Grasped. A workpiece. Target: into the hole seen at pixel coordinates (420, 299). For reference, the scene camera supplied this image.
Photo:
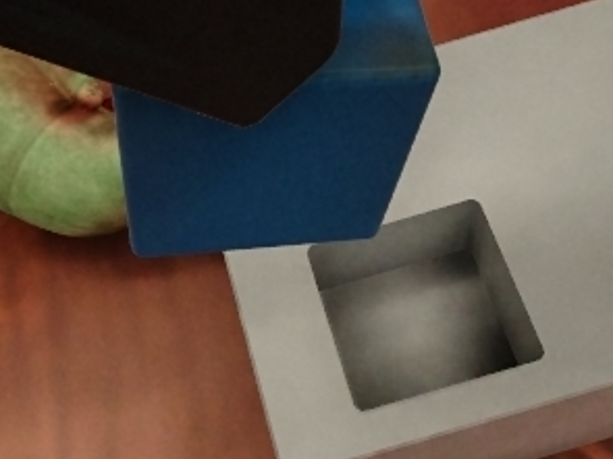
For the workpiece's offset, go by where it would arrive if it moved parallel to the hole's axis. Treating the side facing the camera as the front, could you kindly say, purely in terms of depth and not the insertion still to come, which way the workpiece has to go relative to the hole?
Toward the front
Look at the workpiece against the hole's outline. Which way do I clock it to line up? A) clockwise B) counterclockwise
B
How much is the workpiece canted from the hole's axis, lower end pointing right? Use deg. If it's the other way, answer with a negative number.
-14
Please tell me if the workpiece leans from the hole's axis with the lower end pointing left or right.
Left
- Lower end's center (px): (242, 152)
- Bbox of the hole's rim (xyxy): [304, 197, 547, 413]
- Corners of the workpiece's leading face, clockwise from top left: (115, 67), (334, 58), (379, 242), (132, 263)
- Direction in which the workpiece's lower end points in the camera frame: [-0.12, 0.45, 0.89]
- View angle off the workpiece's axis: 38°
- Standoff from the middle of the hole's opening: 37 mm
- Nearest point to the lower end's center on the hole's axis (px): (426, 176)
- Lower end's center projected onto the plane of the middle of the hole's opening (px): (280, 276)
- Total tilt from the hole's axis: 14°
